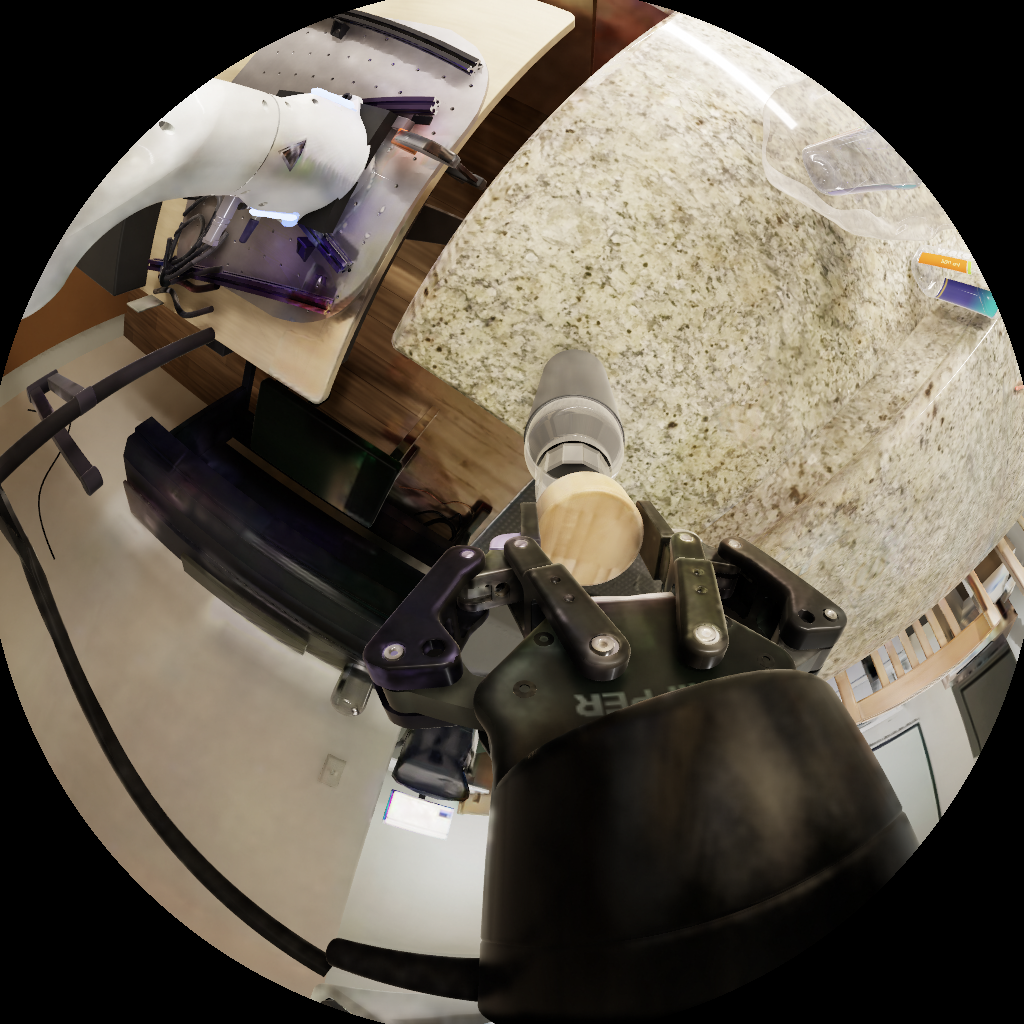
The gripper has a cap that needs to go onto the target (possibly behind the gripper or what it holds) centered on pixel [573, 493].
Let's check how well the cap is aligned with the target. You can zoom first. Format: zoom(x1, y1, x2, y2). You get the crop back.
zoom(470, 400, 660, 590)
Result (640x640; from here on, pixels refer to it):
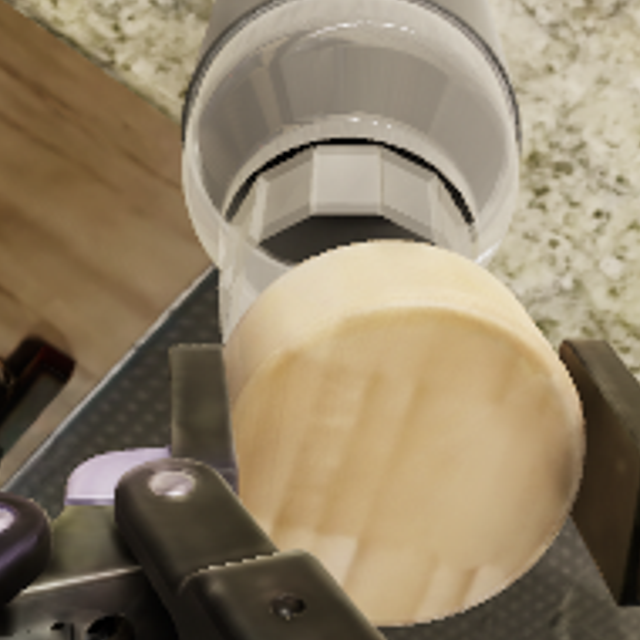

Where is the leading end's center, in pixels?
(380, 400)

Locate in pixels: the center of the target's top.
(347, 315)

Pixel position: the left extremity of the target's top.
(216, 313)

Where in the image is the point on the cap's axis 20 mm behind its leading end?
(404, 465)

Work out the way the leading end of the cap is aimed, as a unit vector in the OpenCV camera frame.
[0.02, -0.41, 0.91]

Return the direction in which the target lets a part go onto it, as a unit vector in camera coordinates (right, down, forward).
[0.15, -0.60, 0.79]

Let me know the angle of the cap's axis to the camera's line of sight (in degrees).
27°

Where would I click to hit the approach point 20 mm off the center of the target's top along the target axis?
(344, 388)

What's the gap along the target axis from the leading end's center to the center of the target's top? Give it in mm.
25.6 mm

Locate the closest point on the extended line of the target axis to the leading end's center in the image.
(343, 411)

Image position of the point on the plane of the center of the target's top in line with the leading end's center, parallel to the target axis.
(379, 304)

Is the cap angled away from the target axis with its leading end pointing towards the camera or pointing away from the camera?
Away

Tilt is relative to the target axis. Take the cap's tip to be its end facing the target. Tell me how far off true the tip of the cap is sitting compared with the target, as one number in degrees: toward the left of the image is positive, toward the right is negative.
9°

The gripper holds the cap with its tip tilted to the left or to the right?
The tip is tilted to the left.

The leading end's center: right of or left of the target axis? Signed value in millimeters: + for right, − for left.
5.3

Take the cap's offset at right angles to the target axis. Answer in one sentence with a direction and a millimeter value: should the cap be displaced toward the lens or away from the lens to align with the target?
It should be displaced 2.2 mm away from the lens.

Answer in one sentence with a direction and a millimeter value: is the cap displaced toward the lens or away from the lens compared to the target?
It is displaced 2.2 mm toward the lens.
